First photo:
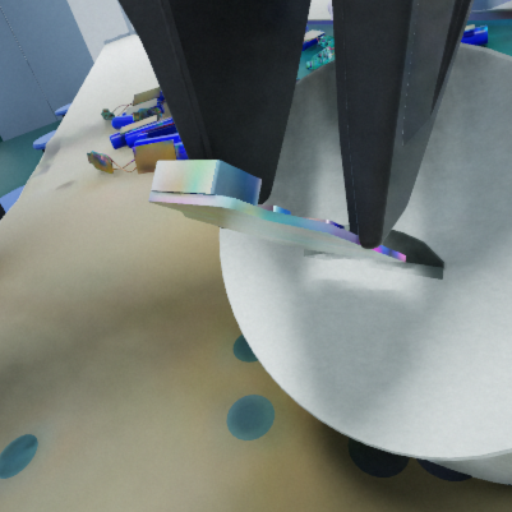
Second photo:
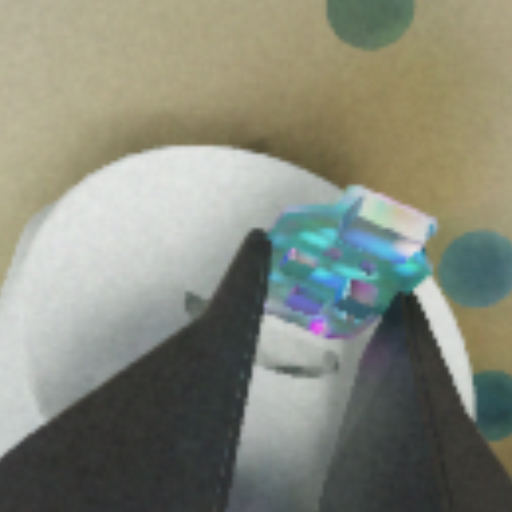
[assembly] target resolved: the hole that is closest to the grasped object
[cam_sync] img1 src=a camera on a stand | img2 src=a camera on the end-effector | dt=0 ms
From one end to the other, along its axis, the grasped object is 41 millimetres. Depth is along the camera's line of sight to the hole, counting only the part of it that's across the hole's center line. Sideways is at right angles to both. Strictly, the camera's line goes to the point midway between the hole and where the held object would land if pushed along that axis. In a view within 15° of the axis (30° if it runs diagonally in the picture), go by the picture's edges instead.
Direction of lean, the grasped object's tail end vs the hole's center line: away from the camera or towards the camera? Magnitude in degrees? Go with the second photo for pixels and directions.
11.2° towards
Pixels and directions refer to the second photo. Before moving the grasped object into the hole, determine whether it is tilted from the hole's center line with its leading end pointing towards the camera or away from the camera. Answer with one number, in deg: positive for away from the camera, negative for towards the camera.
11.2
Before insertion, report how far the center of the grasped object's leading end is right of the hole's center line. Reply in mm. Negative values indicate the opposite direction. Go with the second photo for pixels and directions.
0
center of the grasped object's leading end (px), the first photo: (347, 249)
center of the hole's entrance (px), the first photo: (366, 246)
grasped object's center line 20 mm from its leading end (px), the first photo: (286, 229)
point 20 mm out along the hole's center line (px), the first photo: (311, 254)
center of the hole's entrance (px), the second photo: (260, 343)
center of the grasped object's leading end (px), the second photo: (282, 319)
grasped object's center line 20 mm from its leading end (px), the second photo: (333, 269)
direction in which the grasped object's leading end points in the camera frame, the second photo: [-0.34, 0.32, 0.88]
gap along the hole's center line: 7 mm
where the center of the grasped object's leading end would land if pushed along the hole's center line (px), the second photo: (263, 343)
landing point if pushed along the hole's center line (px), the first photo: (364, 247)
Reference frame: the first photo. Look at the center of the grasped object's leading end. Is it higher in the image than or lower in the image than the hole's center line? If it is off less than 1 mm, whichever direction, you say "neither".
neither
